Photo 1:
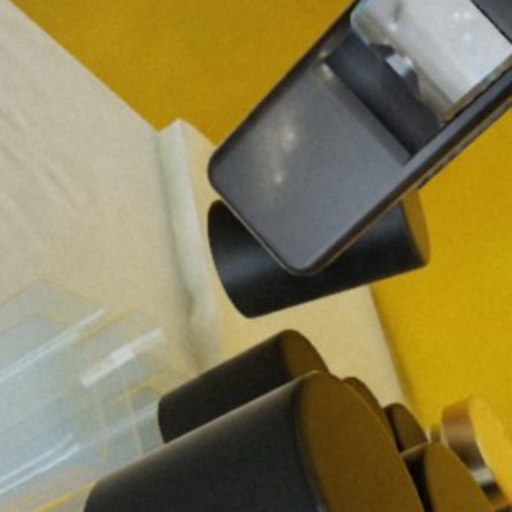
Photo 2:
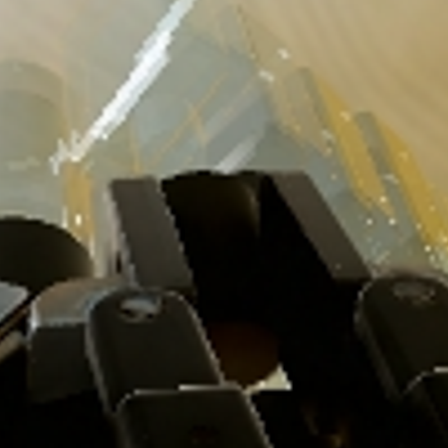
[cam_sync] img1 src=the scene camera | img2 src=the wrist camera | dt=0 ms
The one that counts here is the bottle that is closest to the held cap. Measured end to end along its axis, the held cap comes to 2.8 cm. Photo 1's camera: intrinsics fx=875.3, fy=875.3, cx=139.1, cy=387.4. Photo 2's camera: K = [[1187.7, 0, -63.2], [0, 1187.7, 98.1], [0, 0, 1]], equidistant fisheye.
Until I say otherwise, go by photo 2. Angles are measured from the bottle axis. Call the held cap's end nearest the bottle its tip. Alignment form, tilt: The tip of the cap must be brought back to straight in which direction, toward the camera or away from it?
The tip must be brought back 12° away from the camera.

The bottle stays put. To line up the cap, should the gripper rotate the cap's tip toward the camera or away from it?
Rotate the tip 12° away from the camera.

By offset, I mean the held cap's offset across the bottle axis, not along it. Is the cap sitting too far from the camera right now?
No

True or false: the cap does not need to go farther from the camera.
False

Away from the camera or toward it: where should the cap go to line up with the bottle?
Away from it

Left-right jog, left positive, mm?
2 mm
